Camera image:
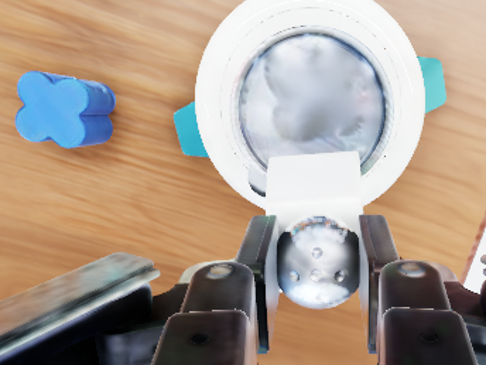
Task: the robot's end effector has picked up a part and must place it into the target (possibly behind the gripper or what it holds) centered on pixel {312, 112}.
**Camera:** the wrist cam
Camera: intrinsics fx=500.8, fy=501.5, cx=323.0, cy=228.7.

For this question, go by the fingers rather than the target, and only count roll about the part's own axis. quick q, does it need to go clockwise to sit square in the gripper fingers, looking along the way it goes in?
yes
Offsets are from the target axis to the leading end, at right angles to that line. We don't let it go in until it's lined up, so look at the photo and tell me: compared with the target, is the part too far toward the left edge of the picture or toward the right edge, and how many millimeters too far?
Toward the right edge, 1.4 mm
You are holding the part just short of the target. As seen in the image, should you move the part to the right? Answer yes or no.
No
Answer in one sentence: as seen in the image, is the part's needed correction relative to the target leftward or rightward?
Its needed correction is leftward.
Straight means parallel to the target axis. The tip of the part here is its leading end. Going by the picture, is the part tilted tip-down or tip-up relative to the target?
tip-up
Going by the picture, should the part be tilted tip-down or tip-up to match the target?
tip-down
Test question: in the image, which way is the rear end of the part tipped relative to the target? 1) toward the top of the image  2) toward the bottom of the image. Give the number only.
2
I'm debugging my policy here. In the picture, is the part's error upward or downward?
Downward
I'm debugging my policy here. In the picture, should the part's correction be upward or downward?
Upward
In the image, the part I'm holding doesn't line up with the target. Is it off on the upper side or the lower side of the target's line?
lower
